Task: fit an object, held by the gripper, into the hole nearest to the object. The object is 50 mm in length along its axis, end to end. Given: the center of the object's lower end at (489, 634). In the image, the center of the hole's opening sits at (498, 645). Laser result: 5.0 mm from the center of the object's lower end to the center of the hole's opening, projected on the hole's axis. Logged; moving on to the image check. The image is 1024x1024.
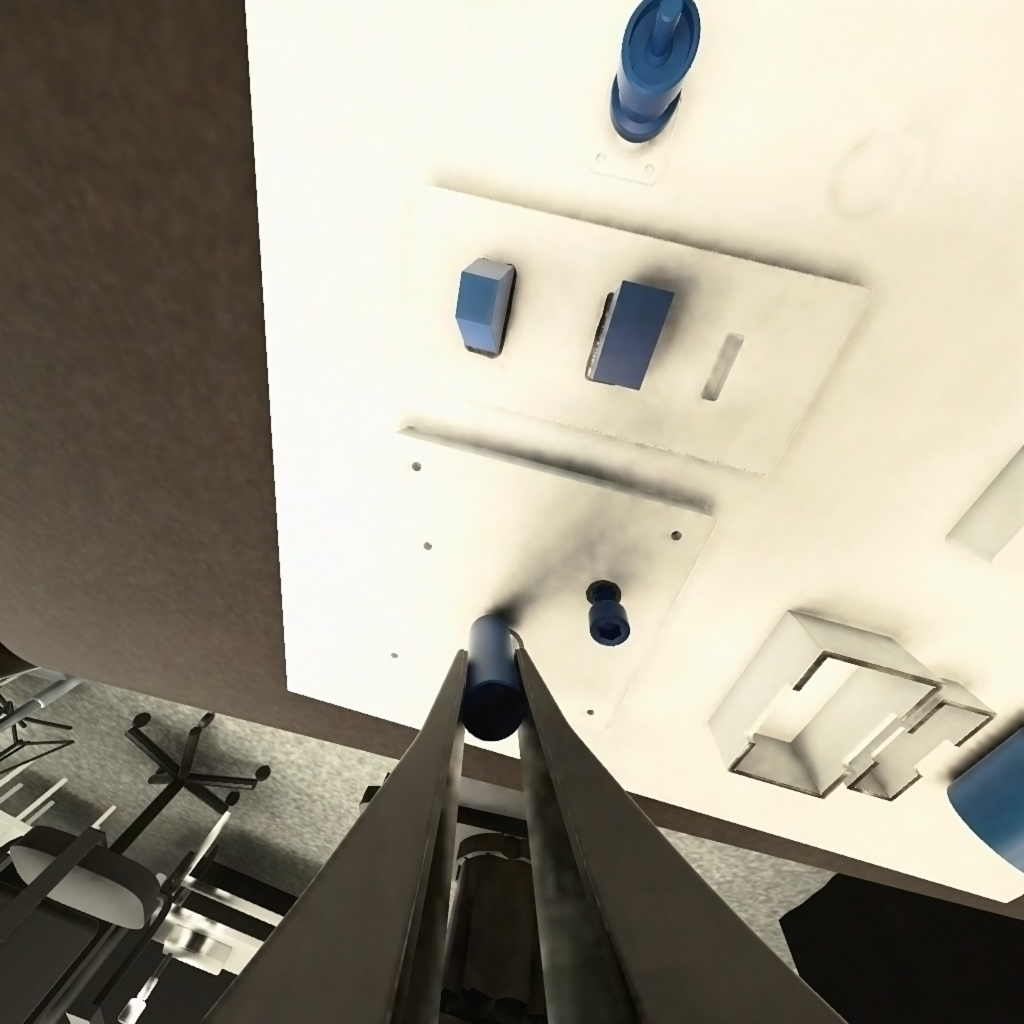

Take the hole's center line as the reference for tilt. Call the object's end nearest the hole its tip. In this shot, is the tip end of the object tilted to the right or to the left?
It's tilted to the left.

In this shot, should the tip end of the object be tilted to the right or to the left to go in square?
It should be tilted to the right.

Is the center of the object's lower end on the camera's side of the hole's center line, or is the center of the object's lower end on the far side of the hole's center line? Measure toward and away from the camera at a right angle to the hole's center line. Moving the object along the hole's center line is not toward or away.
Camera's side

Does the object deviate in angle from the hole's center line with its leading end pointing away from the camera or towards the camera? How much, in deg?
23° away

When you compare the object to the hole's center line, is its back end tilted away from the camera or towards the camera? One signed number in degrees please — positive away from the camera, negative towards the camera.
-23

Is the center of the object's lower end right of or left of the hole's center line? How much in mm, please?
4.8 mm left

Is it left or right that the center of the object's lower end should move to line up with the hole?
Right
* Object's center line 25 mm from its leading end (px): (490, 664)
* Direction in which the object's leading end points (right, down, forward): [-0.08, -0.04, 1.00]
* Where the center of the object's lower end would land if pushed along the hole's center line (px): (491, 625)
